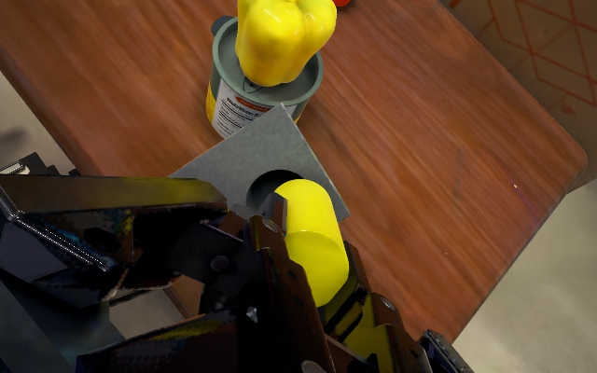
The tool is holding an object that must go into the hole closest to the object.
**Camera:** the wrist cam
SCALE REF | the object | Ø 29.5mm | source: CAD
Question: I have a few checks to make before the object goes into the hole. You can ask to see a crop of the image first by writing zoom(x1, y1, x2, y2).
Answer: zoom(180, 110, 380, 310)
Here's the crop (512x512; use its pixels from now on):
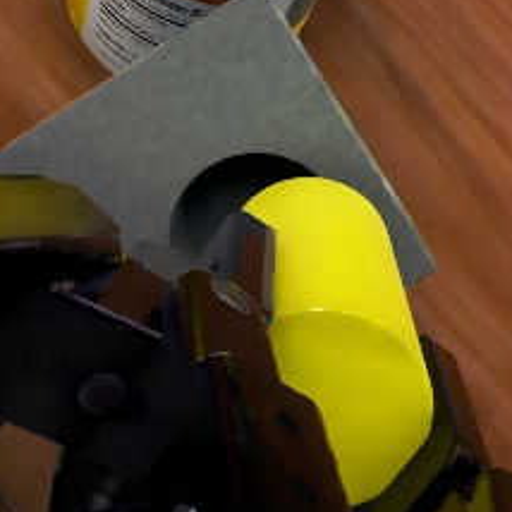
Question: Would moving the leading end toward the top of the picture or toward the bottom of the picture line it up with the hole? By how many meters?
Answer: 0.002 m up
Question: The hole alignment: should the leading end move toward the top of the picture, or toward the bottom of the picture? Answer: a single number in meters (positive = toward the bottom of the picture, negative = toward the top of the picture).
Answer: -0.002
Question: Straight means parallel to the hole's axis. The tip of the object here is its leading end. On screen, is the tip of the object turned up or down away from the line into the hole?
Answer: up
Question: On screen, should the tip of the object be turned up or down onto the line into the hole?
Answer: down
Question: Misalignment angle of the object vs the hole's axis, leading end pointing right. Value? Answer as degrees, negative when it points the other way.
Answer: 0
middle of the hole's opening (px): [257, 239]
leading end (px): [307, 255]
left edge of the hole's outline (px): [168, 239]
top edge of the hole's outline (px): [256, 152]
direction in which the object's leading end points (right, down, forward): [-0.02, -0.30, 0.95]
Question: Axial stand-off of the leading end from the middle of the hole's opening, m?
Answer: Can't tell exactly when looking along the axis: about 0.000 to 0.011 m. A side view would settle it.
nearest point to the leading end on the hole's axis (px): [256, 243]
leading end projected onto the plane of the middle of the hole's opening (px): [307, 250]
